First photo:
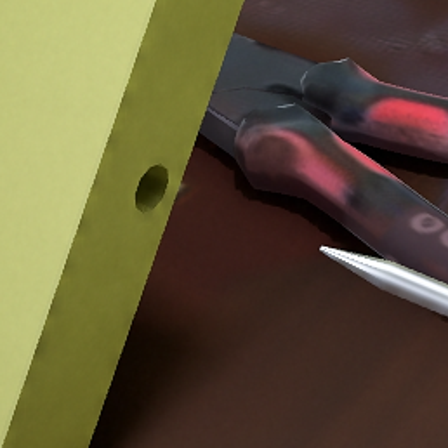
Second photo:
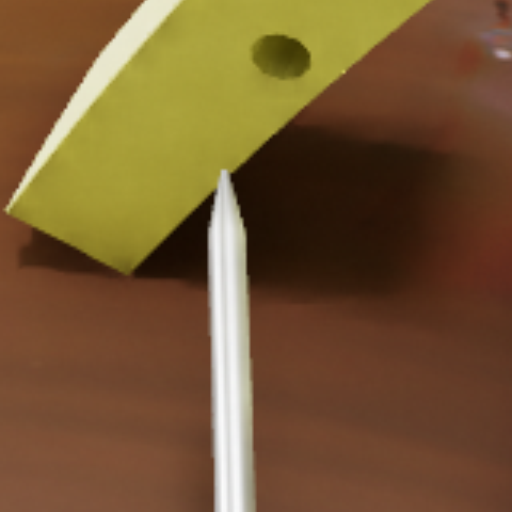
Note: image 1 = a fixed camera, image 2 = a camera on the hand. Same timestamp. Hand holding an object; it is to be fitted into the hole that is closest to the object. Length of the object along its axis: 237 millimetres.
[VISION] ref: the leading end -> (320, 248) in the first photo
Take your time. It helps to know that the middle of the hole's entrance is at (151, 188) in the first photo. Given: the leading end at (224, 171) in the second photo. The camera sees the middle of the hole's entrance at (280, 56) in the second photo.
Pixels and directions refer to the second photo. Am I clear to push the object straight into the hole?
Not yet. Tilt the object's back end 19 degrees to the left and 9 degrees toward the viewer, pivoting on its leading end. Shift the object 1.8 mm away from the viewer. Then push it straight in.
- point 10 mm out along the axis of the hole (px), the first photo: (202, 209)
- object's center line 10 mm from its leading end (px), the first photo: (381, 273)
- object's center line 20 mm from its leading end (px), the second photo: (228, 296)
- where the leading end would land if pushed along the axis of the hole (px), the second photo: (284, 48)
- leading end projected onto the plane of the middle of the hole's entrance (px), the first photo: (153, 178)
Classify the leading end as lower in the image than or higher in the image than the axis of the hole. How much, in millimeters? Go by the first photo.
higher, 1.6 mm
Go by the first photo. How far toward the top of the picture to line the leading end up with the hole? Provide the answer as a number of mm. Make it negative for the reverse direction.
-1.6
